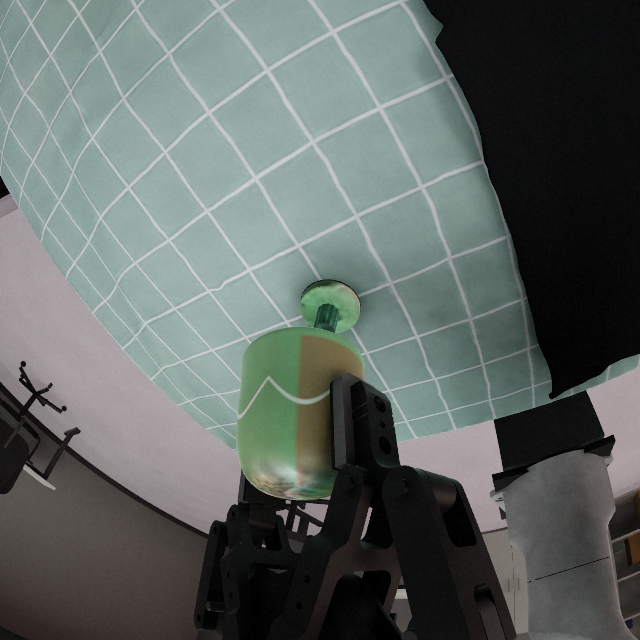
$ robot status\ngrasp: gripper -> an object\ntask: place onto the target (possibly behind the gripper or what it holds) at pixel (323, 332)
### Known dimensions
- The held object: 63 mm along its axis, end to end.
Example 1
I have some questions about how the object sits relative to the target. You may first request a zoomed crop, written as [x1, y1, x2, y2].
[150, 260, 370, 480]
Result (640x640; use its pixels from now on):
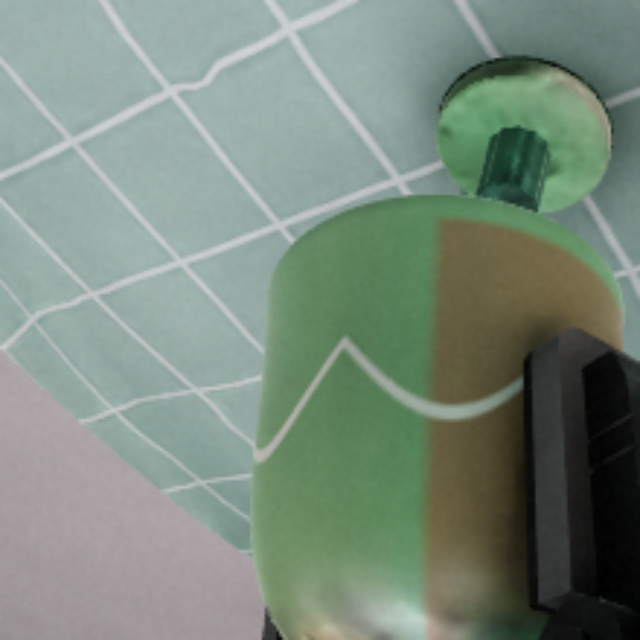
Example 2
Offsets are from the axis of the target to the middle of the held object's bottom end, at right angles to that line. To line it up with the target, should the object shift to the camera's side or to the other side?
the other side
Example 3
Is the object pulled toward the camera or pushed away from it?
pulled
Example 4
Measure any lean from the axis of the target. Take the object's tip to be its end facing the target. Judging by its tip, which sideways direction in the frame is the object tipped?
Left
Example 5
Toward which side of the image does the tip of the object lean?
Left
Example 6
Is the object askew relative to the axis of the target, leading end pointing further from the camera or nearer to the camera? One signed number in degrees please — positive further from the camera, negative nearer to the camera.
-3
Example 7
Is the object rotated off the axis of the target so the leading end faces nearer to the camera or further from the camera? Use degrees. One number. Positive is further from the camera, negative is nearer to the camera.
-3
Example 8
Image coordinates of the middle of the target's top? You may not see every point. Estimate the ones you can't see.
x=505, y=209
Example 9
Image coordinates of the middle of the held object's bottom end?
x=444, y=318
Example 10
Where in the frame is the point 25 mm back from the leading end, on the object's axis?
x=440, y=445
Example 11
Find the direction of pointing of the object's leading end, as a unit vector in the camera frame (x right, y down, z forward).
[-0.01, -0.68, 0.73]
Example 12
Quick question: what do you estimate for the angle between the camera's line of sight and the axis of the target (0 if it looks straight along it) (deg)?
41
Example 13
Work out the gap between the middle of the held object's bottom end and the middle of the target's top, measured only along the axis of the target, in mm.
34.8
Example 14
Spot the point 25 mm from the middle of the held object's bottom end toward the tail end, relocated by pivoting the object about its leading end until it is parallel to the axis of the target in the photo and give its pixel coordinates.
x=412, y=436
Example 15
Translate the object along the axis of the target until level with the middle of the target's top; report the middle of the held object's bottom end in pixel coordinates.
x=480, y=190
